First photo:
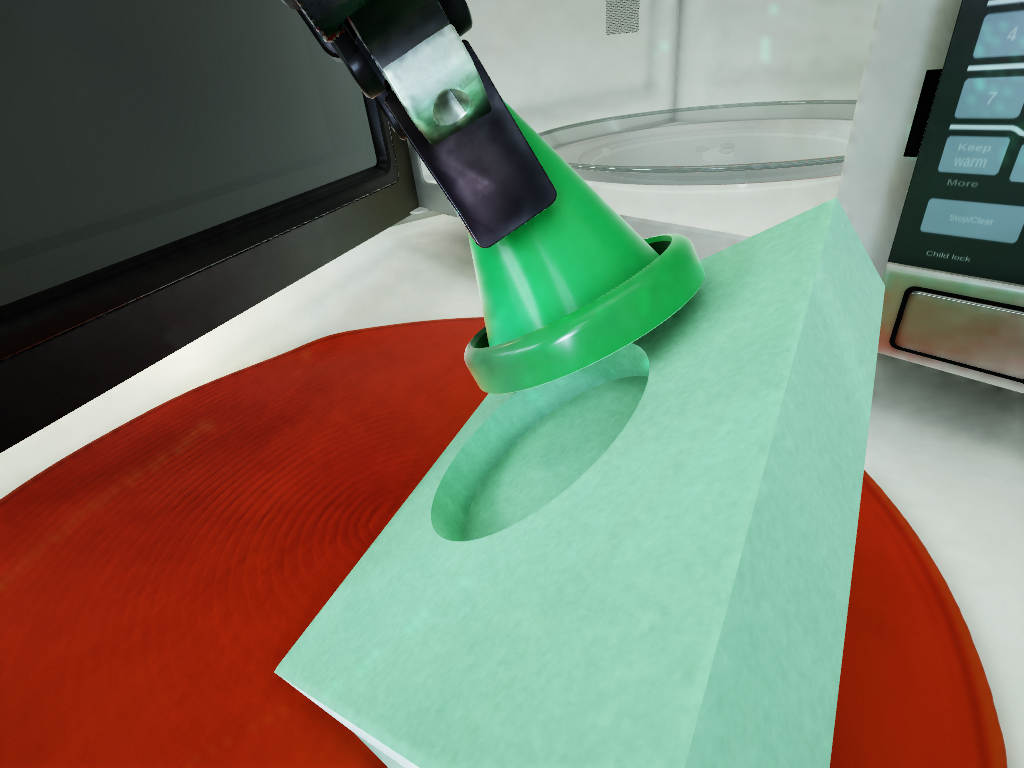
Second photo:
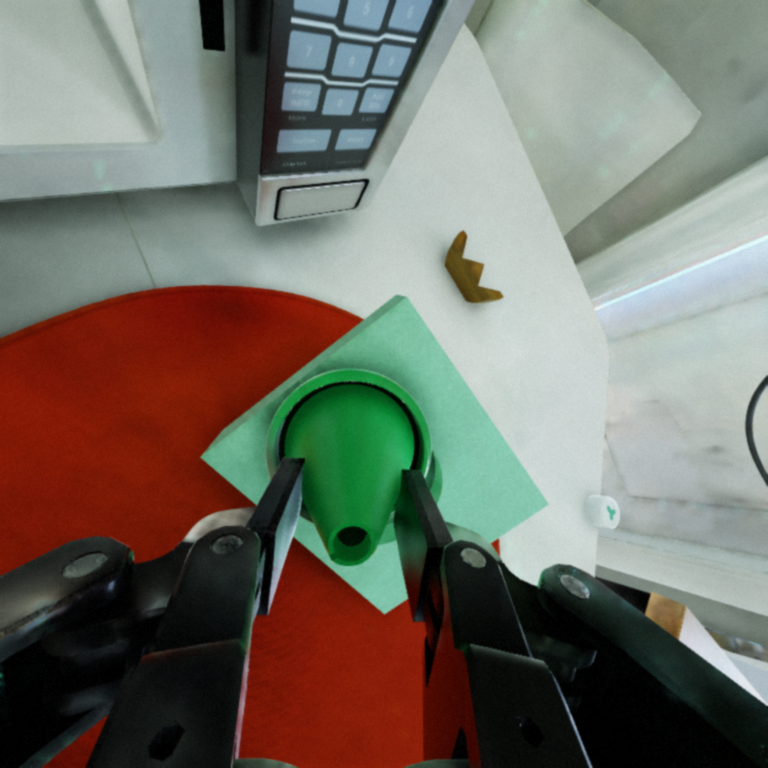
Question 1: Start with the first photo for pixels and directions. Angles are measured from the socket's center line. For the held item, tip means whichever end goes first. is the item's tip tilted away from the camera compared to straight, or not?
no
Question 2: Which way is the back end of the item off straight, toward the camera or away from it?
Away from the camera, by 2°.
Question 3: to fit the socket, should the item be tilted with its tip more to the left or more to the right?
right
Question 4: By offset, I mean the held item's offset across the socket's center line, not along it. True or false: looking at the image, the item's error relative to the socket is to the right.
True
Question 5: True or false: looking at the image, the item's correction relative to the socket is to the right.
False
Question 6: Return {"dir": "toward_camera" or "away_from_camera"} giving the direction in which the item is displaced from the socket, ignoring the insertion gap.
{"dir": "away_from_camera"}
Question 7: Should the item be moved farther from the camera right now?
No
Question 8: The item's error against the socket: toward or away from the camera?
Away
